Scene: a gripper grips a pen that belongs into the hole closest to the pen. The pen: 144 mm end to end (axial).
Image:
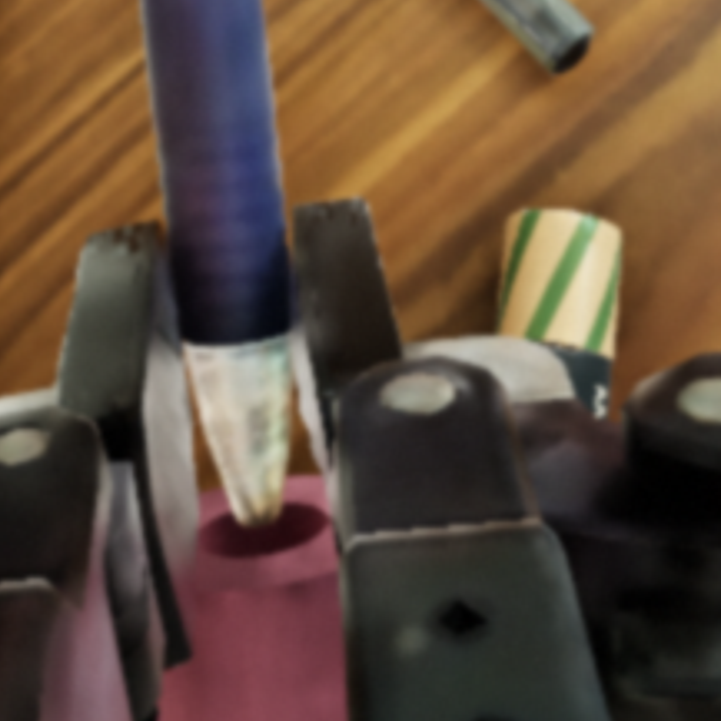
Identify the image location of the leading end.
(258,520)
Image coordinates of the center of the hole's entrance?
(261,529)
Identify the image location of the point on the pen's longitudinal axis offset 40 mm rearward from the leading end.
(211,101)
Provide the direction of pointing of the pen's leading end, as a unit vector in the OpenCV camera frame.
[0.10, 0.98, 0.16]
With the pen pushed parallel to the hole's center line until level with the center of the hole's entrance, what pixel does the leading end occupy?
(259,522)
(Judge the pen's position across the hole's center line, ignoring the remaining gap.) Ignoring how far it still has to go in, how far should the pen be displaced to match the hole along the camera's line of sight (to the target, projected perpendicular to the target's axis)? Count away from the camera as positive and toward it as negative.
-1.7 mm
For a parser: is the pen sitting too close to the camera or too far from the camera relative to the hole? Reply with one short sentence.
It is too far from the camera.
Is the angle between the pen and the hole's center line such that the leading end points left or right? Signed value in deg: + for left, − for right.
+1
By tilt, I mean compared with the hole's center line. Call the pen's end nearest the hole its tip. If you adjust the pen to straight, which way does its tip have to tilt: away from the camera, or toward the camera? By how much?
Toward the camera, 5 degrees
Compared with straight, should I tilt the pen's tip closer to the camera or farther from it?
Closer to the camera.
